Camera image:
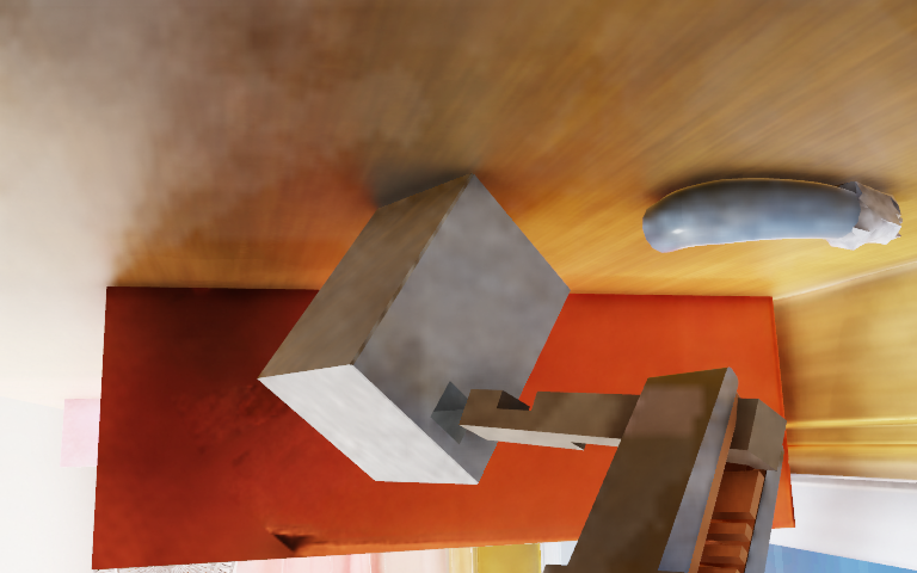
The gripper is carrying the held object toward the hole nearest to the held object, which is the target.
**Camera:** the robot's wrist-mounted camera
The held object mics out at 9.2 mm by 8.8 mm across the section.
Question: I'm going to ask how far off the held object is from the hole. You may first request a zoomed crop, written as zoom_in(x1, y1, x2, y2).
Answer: zoom_in(390, 300, 640, 550)
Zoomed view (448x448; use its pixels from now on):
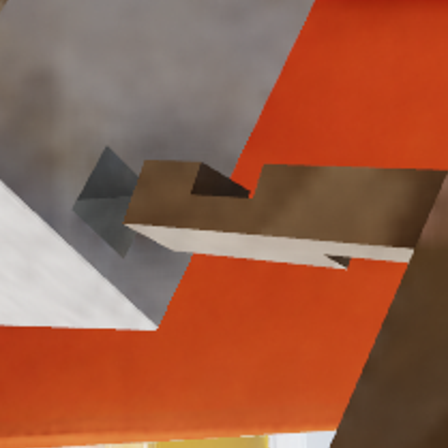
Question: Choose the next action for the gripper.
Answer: Tilt the held object's back end 5 degrees up in the image and 3 degrees away from the camera, pivoting on its leading end. Twist it 14 degrees clockwise, as seen from its back end. Shift the held object 0.8 mm up in the image. Then push it straight in.
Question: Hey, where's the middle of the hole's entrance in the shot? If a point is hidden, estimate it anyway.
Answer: (115, 201)
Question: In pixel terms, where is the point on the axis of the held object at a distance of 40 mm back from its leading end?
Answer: (396, 222)
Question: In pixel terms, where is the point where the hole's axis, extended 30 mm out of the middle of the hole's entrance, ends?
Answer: (281, 191)
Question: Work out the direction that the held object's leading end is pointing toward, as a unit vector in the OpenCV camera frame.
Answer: [-0.62, 0.08, 0.78]
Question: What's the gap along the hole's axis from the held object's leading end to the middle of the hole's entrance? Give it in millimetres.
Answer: 8.7 mm
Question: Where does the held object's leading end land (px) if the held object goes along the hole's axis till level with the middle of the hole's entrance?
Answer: (114, 207)
